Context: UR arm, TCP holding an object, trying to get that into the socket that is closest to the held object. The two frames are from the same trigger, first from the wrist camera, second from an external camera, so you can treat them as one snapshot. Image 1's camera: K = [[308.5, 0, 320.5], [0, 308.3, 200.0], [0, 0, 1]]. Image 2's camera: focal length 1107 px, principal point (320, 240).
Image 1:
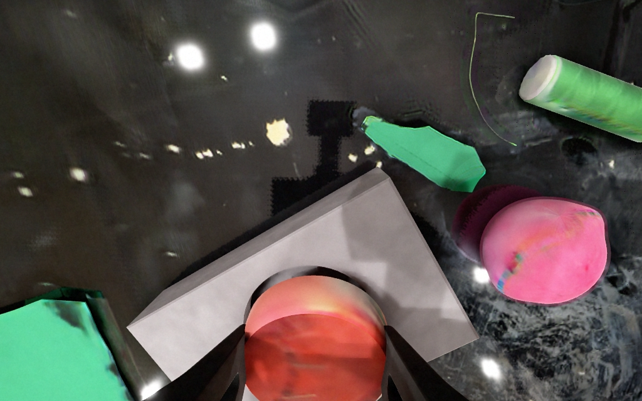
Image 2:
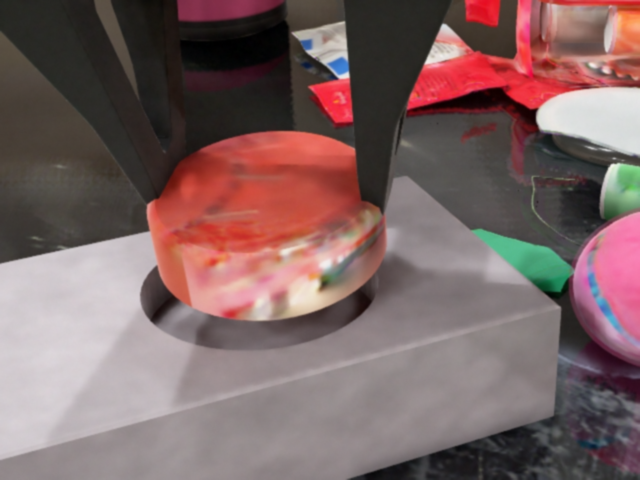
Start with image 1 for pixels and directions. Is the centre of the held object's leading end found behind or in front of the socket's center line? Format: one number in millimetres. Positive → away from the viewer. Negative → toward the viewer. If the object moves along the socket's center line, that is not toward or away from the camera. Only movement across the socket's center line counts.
-3.8

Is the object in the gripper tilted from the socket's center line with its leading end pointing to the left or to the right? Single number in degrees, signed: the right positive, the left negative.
1

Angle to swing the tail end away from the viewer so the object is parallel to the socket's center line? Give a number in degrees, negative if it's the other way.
-8

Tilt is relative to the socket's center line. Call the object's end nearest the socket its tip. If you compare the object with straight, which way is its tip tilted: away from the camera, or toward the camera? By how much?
Toward the camera, 8 degrees

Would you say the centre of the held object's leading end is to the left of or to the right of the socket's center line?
right

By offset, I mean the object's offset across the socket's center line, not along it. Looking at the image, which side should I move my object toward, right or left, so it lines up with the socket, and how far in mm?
Left, 2.6 mm
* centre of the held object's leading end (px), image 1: (317, 330)
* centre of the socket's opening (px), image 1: (310, 327)
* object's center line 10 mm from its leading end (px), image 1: (315, 352)
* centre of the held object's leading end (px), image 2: (273, 252)
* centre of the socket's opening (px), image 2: (259, 283)
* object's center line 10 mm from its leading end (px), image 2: (268, 217)
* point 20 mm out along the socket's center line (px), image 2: (253, 205)
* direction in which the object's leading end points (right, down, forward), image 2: [0.09, 0.81, 0.58]
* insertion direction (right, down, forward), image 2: [0.04, 0.88, 0.47]
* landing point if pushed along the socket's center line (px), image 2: (274, 276)
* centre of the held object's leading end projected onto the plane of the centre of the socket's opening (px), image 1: (317, 320)

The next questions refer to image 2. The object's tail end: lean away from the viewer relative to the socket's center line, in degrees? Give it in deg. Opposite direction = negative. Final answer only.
-7

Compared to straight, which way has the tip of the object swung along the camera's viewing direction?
Away from the camera

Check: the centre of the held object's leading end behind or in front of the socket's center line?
behind

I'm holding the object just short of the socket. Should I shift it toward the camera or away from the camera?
I should shift it toward the camera.
